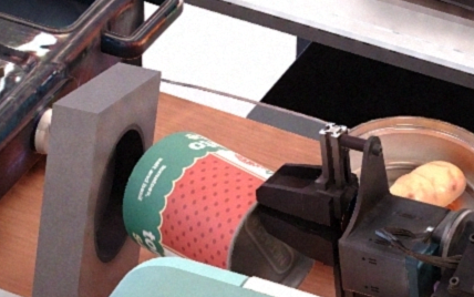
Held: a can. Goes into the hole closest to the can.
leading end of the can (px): (169, 190)
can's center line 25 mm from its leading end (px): (201, 207)
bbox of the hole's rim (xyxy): [95, 129, 143, 257]
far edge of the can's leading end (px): (207, 205)
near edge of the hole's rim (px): (100, 188)
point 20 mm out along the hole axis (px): (156, 201)
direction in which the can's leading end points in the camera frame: [-0.67, -0.32, 0.67]
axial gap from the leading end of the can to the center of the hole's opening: 26 mm
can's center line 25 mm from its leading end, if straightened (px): (214, 200)
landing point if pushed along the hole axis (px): (122, 179)
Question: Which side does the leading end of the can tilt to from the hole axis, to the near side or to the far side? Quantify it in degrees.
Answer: 26° to the far side
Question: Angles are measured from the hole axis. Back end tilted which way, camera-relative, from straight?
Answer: Toward the camera.
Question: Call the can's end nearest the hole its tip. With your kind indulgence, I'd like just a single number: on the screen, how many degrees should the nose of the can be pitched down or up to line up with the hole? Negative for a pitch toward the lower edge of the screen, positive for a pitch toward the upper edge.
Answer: -11°
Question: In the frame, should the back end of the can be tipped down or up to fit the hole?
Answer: up
